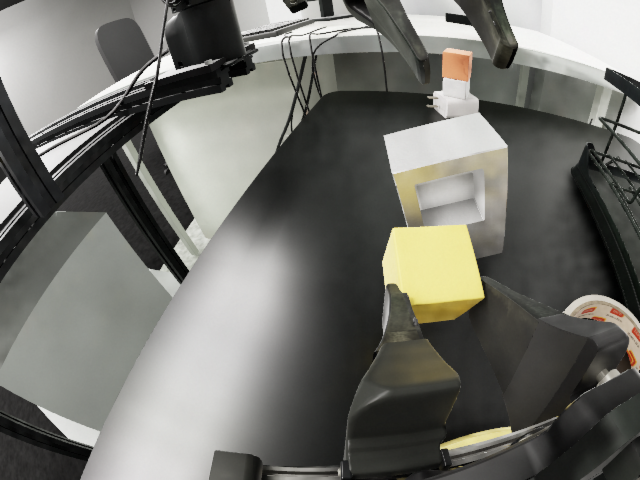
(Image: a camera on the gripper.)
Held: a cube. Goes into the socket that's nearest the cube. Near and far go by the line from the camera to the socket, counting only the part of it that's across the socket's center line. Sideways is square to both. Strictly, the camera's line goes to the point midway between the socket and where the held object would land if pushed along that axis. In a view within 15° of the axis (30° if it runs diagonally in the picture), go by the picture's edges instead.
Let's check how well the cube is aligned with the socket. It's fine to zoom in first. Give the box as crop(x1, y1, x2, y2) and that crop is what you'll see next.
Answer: crop(310, 100, 550, 340)
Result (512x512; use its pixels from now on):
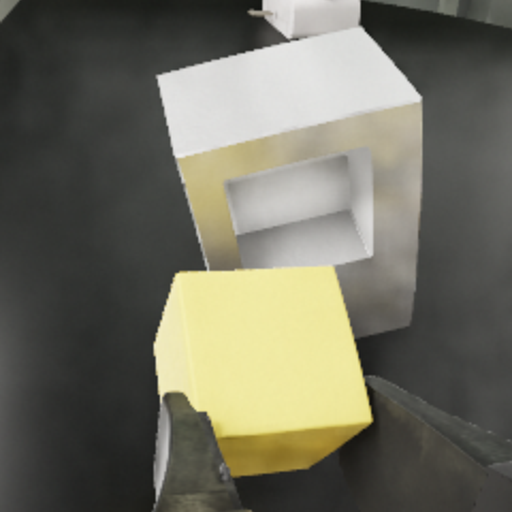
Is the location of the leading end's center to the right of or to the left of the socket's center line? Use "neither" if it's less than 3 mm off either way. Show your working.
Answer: Leading end at [238, 306], socket at [305, 220]
Gap along the axis ≈ 25.6 mm
Pushed straight in, it lands at [221, 231]
Its miss has a component of 83.3 px to the left
Scale that way ≈ 3.9 px/mm
Offset = 83.3 / 3.9 = 21.4 mm
So: Left
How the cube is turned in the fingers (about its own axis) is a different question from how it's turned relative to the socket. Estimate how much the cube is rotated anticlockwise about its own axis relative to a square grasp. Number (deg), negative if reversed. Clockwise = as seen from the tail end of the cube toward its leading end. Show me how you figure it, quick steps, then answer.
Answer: Across its leading end, its midline runs from [162, 310] to [308, 303]
Square in the fingers, that would run from [163, 310] to [308, 303]
So it's rolled about 1° anticlockwise
So: 1
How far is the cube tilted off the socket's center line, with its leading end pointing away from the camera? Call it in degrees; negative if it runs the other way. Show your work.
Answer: If it were straight, the cube would be seen about 49° from end-on
It's seen about 65° from end-on
Its tail end leans 65 - 49 = 16° further from the camera, so its leading end points nearer to the camera
So: -16
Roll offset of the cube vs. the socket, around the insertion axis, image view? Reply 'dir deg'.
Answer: cw 20
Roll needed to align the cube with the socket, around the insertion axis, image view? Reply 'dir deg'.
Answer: ccw 20
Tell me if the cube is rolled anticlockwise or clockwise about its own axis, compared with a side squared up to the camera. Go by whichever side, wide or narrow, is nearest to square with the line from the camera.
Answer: Clockwise
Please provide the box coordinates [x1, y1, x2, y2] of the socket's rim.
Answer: [222, 145, 373, 285]
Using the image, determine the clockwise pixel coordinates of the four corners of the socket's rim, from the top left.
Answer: [222, 179], [370, 145], [373, 256], [245, 285]
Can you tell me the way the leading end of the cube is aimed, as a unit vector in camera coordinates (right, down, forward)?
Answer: [-0.03, -0.88, 0.48]
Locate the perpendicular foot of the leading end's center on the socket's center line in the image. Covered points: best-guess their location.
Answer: [332, 294]
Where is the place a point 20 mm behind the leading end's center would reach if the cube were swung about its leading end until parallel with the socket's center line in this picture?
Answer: [252, 380]
